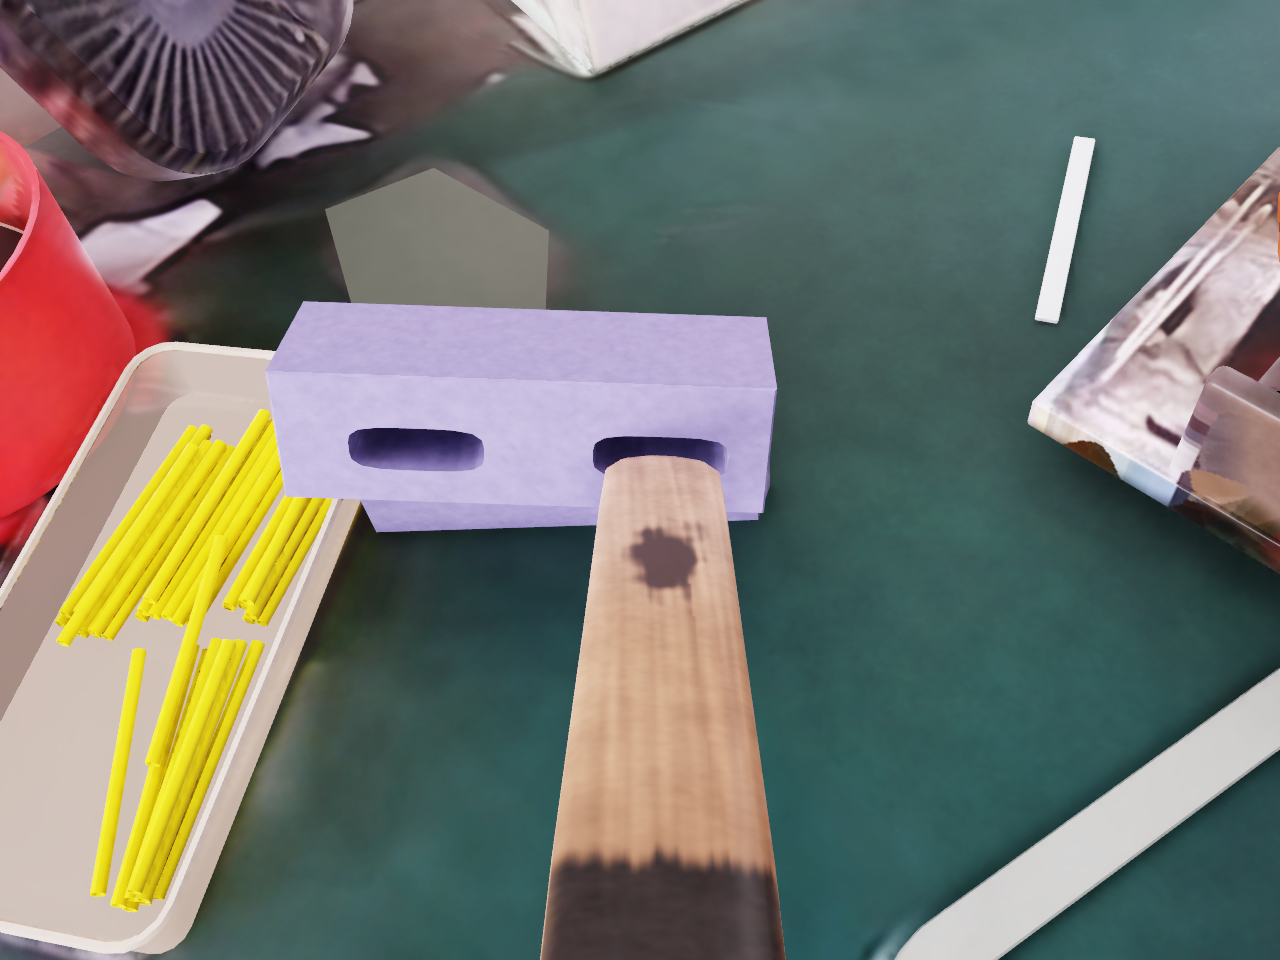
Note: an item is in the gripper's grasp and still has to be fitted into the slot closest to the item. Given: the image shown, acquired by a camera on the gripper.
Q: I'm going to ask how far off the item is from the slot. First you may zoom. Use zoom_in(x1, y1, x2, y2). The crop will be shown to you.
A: zoom_in(380, 230, 890, 740)
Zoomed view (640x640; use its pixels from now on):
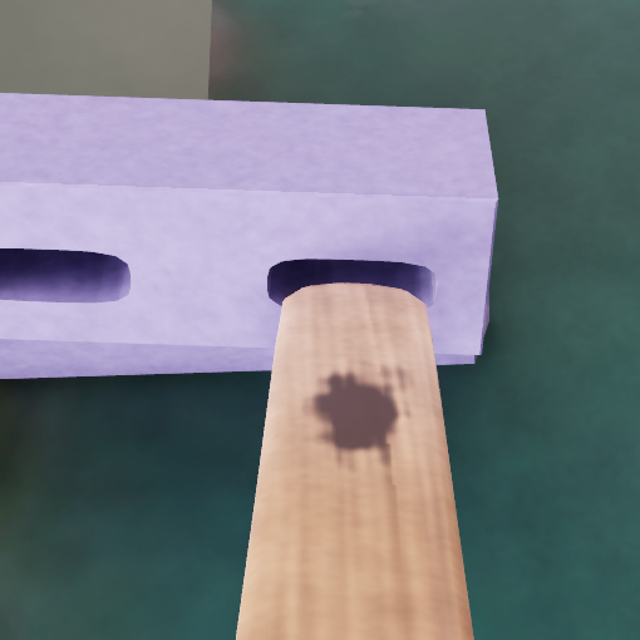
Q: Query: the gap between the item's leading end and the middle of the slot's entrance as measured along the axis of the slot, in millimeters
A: 6.9
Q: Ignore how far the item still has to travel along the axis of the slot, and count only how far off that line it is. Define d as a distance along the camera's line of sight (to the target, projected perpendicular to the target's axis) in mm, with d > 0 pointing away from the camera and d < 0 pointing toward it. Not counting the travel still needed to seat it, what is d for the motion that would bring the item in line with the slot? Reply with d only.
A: 4.2
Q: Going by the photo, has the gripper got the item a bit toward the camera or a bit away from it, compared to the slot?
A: A bit toward the camera, 4.2 mm.
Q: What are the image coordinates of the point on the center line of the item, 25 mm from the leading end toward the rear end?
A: [354, 371]
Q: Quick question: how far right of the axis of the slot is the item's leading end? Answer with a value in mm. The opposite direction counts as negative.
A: 0.4
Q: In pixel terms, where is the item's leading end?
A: [354, 288]
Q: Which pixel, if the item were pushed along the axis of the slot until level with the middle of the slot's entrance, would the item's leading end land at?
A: [354, 264]
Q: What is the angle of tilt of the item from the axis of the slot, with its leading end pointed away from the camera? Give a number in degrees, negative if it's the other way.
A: 5
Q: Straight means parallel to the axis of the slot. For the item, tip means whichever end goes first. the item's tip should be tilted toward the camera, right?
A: yes
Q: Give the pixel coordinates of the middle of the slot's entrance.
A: [352, 286]
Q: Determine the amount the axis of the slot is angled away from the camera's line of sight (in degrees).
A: 33
